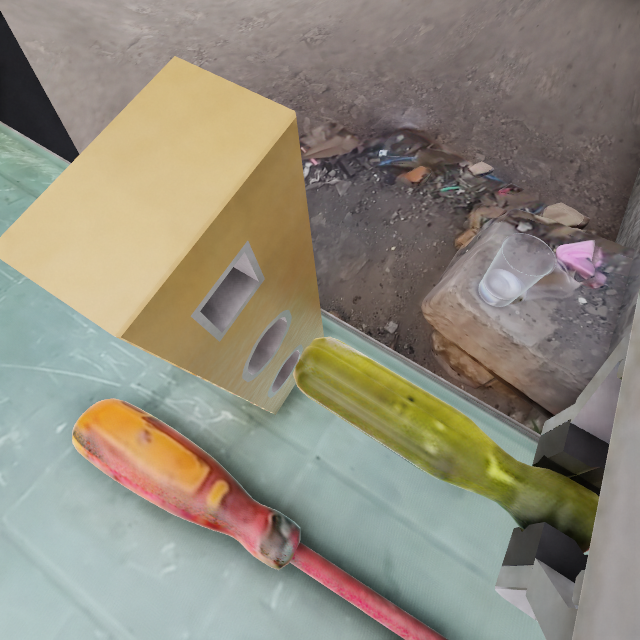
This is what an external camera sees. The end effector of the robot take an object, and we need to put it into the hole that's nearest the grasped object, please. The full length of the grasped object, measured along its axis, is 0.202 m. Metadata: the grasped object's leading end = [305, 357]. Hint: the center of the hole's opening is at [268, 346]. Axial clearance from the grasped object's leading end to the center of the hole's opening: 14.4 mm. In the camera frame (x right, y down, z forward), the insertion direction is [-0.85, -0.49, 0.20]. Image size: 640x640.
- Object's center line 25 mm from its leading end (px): [379, 402]
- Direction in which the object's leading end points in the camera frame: [-0.84, -0.48, 0.25]
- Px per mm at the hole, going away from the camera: 0.9
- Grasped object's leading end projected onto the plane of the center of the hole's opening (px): [266, 333]
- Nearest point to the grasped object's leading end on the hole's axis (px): [305, 368]
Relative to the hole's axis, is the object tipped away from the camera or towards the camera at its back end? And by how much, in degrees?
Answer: 3 deg towards
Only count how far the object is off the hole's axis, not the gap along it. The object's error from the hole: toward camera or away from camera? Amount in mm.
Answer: Toward camera, 9.2 mm.
